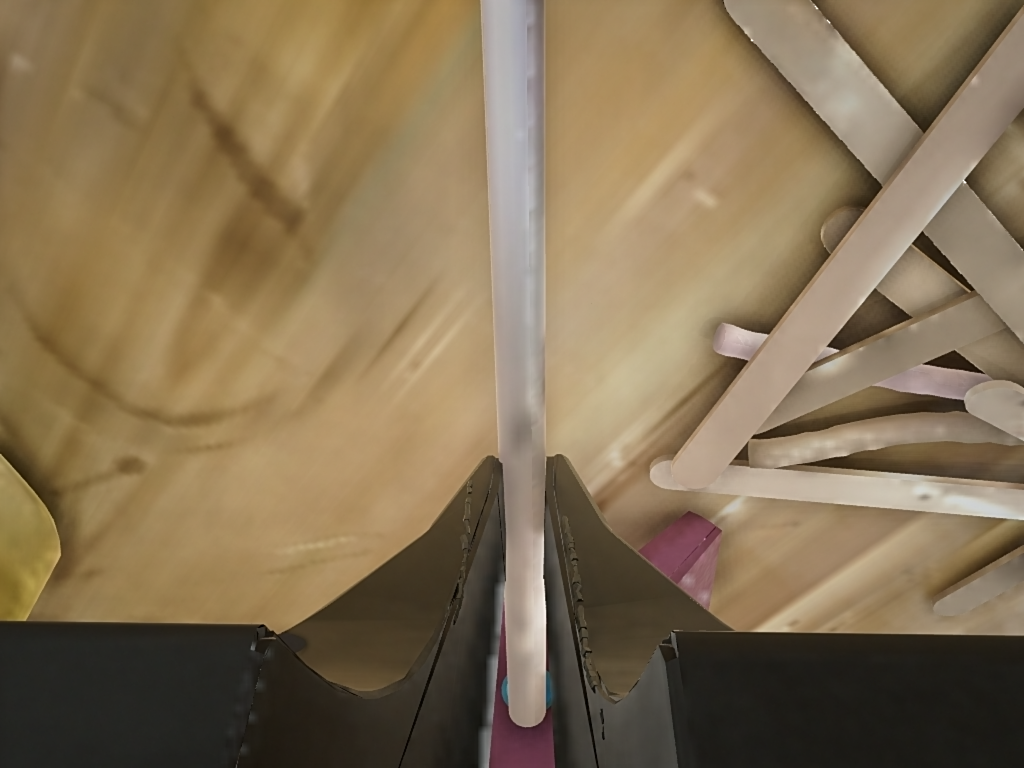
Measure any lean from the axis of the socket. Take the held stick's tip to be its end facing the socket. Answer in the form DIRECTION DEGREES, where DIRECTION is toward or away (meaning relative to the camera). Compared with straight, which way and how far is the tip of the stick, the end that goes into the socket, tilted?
toward 3
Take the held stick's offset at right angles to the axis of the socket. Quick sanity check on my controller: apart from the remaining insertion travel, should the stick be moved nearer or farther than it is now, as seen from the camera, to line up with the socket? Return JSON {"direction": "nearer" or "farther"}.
{"direction": "farther"}
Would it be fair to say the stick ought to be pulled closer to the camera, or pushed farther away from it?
pushed
